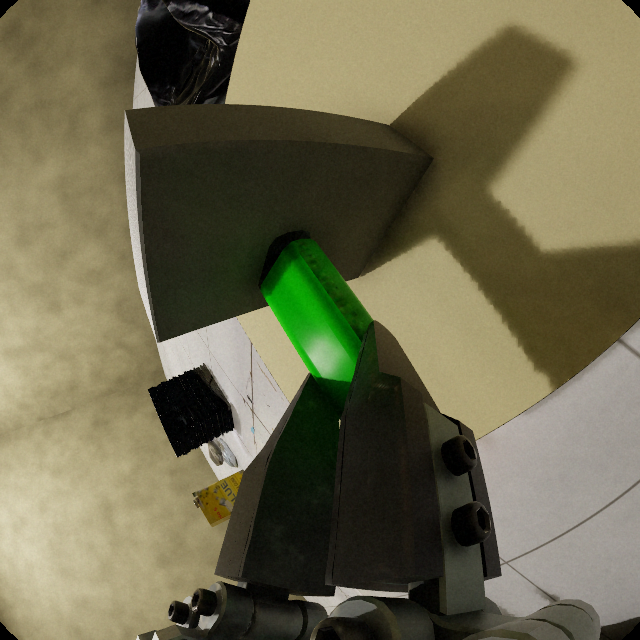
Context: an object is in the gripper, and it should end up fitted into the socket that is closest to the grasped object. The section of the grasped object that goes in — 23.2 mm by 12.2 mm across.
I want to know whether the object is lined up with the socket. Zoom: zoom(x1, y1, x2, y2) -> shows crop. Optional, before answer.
zoom(240, 140, 480, 380)
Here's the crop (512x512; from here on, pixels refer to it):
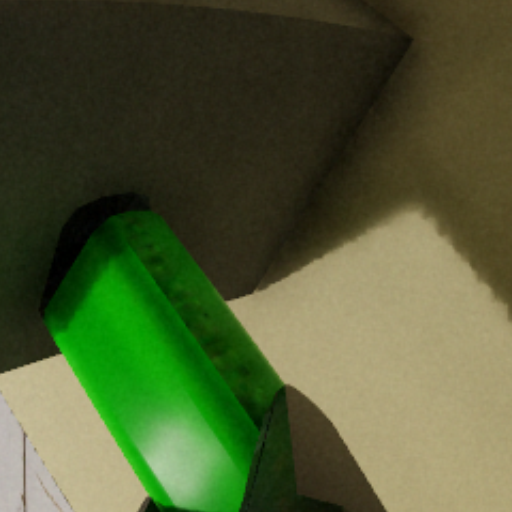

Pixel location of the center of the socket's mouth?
[93, 260]

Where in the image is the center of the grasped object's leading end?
[100, 270]

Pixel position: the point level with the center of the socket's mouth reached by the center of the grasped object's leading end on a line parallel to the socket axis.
[88, 253]

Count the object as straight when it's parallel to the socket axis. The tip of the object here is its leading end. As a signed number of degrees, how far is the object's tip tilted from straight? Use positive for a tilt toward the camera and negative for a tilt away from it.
+3°

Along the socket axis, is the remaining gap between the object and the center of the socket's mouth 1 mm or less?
No

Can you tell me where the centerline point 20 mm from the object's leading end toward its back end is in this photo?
[177, 384]

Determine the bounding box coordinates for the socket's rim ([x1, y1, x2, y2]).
[38, 193, 150, 319]

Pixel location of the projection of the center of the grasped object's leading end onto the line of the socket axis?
[104, 276]

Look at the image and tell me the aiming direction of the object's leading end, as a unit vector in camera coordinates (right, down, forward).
[-0.54, -0.80, 0.28]

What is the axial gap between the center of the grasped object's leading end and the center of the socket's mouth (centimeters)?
0.33

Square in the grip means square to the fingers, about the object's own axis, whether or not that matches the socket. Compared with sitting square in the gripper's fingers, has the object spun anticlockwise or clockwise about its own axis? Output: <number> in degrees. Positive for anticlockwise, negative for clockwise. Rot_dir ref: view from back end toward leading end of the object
+11

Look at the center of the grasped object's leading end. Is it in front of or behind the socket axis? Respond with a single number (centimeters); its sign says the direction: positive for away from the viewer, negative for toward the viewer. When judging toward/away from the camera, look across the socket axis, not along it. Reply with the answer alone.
-0.22

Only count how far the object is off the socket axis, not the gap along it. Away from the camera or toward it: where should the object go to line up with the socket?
Away from it

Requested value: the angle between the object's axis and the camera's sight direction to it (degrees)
62

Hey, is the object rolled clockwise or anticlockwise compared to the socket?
Clockwise

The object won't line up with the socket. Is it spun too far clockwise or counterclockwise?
It's spun 13° too far clockwise.
